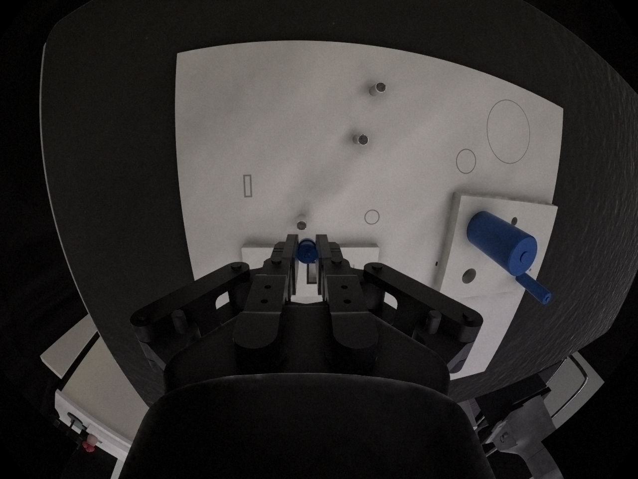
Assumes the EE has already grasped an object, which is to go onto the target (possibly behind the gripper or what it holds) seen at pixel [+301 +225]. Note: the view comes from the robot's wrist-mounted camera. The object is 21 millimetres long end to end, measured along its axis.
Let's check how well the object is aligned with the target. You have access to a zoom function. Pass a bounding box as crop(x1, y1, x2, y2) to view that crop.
crop(260, 180, 360, 280)
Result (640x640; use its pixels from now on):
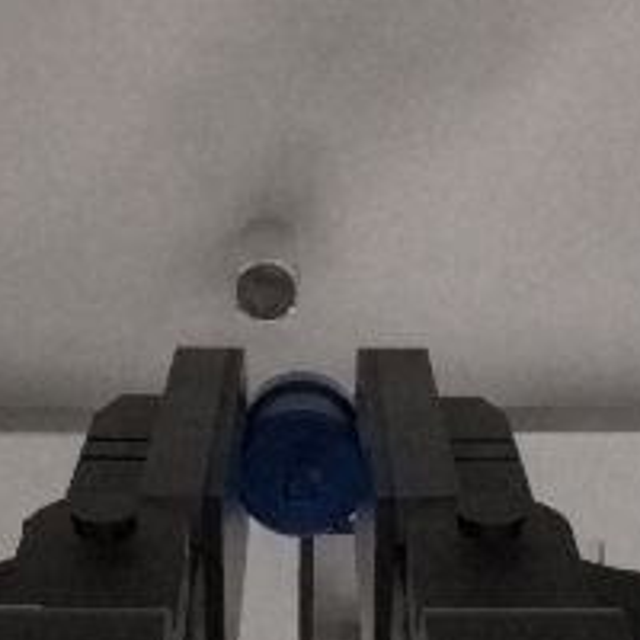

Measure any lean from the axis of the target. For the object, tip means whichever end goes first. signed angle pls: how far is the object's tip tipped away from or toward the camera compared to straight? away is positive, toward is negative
+9°

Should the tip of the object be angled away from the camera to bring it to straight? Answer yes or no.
no

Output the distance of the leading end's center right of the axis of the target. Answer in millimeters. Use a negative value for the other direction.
3.5

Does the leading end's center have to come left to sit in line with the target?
Yes

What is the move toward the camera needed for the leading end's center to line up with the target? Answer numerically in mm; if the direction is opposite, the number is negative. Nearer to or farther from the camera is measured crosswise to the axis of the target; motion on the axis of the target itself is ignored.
5.7

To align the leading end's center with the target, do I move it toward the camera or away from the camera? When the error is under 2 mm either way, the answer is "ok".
Toward
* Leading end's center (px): (301, 429)
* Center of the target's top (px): (266, 292)
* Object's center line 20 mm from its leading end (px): (300, 488)
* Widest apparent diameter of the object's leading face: 122 px
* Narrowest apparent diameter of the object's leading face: 117 px
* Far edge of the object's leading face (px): (302, 487)
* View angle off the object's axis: 15°
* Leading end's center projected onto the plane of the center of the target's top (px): (297, 338)
